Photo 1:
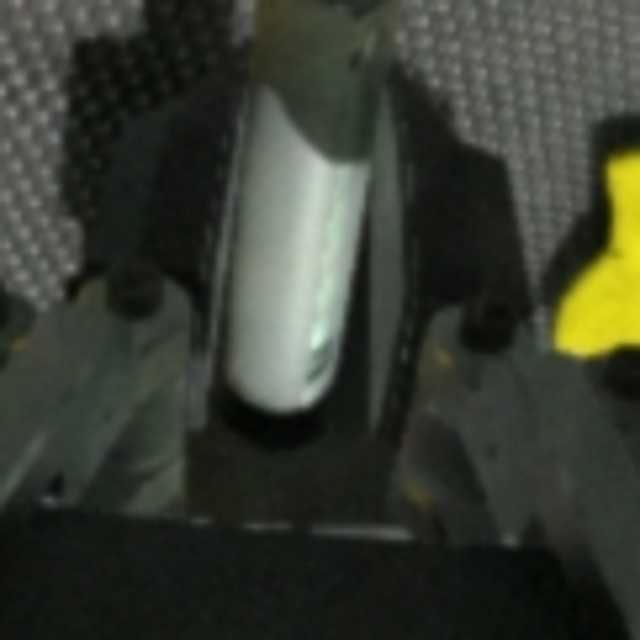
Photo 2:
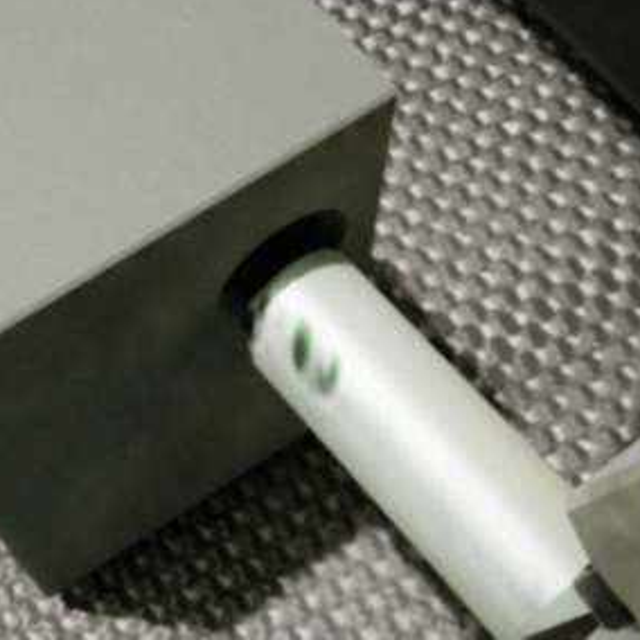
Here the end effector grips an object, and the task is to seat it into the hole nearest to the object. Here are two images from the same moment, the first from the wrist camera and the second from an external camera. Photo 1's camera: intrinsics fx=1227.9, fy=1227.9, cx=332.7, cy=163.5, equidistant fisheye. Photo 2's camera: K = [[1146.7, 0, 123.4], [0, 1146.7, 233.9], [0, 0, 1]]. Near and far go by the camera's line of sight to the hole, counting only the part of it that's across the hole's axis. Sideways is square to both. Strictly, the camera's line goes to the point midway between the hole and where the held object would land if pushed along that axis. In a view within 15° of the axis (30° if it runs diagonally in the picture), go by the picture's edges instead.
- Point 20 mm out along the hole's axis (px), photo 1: (298, 315)

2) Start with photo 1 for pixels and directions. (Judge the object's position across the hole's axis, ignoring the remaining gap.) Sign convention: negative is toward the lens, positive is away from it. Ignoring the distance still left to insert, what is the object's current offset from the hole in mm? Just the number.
4.9

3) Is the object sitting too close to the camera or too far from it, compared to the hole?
Too far

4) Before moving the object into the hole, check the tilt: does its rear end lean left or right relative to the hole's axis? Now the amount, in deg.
Left, 5 degrees

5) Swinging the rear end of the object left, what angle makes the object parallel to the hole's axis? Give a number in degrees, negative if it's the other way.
-5
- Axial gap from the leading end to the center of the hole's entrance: 1.6 mm
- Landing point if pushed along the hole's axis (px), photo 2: (278, 285)
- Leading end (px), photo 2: (285, 295)
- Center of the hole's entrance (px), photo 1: (274, 401)
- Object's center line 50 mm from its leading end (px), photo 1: (311, 118)
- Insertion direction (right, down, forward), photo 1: [-0.21, 0.76, 0.62]
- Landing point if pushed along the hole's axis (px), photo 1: (276, 377)
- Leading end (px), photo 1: (278, 371)
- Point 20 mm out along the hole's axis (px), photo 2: (386, 393)
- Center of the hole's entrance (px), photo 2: (283, 264)
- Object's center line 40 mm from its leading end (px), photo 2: (524, 552)

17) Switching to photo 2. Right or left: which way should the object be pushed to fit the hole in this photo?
It should be pushed to the right.
